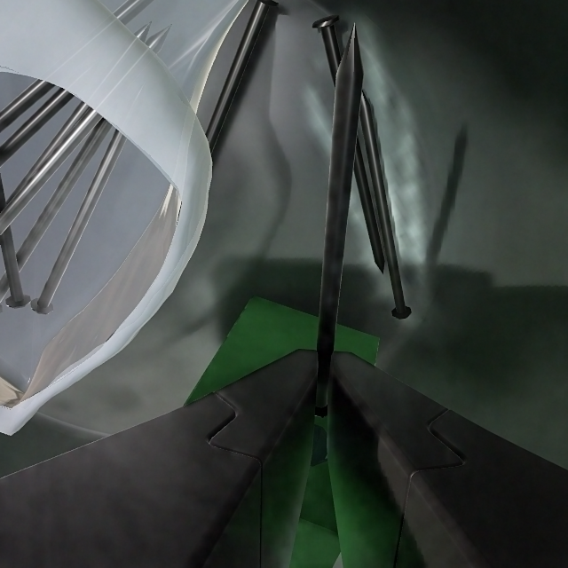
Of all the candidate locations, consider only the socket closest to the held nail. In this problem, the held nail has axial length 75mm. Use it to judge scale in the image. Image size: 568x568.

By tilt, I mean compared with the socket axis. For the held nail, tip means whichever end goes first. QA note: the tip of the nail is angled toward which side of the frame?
Right

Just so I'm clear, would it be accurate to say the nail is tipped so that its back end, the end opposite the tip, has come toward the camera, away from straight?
Yes

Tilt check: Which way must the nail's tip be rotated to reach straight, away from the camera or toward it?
The tip must be rotated 13° toward the camera.

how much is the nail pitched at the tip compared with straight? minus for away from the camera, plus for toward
-13°
